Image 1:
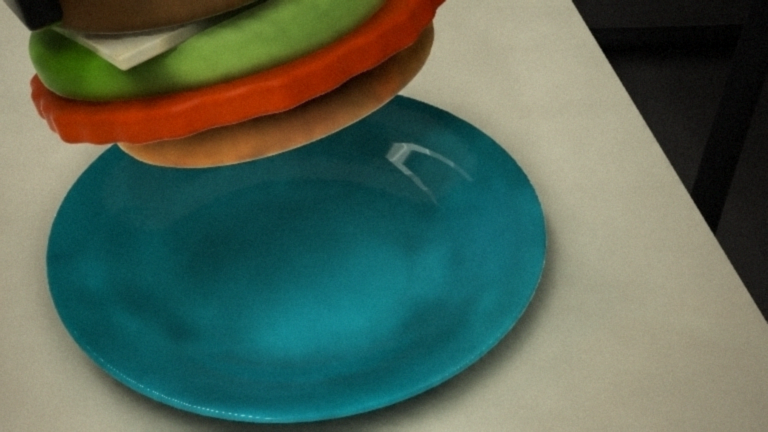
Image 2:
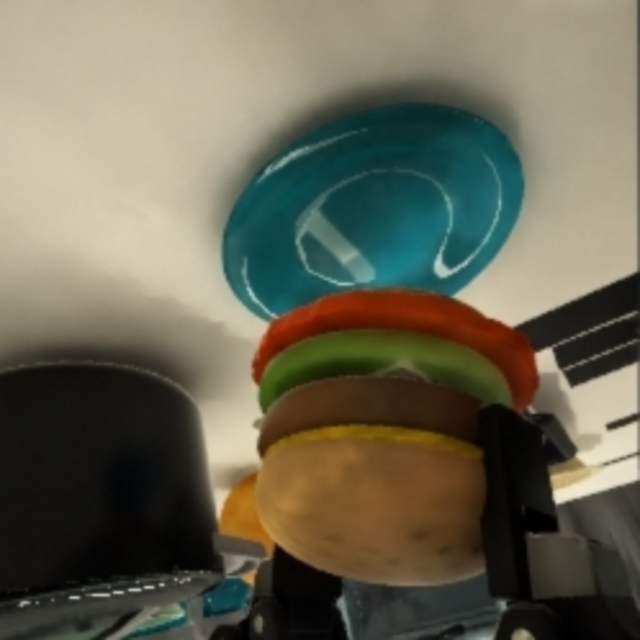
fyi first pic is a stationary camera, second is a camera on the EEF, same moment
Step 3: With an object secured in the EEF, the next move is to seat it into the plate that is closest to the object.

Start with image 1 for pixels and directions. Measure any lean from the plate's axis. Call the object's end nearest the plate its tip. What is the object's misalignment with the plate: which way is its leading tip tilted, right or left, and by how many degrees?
Right, 17 degrees
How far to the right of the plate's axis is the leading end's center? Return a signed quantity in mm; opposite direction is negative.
-1.1
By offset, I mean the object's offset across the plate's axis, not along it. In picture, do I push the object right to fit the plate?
Yes
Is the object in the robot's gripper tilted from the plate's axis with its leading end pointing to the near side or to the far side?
near side
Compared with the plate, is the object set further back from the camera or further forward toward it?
Further forward
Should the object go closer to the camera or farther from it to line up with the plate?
Farther
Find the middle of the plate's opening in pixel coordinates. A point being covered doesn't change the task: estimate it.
x=291, y=238
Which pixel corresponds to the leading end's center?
x=279, y=92
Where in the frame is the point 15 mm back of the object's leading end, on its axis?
x=252, y=19
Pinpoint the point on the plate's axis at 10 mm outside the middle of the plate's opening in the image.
x=290, y=198
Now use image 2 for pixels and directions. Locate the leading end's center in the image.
x=400, y=348
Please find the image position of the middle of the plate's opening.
x=373, y=257
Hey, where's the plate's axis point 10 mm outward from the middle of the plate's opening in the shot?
x=381, y=280
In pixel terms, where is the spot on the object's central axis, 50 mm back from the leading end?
x=389, y=514
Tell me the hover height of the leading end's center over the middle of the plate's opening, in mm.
35.0 mm
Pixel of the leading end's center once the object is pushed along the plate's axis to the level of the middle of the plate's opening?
x=371, y=259
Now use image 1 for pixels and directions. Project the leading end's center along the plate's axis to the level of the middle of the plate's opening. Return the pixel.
x=286, y=241
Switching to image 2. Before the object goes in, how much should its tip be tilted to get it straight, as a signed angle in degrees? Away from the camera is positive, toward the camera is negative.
-9°
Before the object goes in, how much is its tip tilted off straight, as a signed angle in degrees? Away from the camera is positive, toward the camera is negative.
+9°
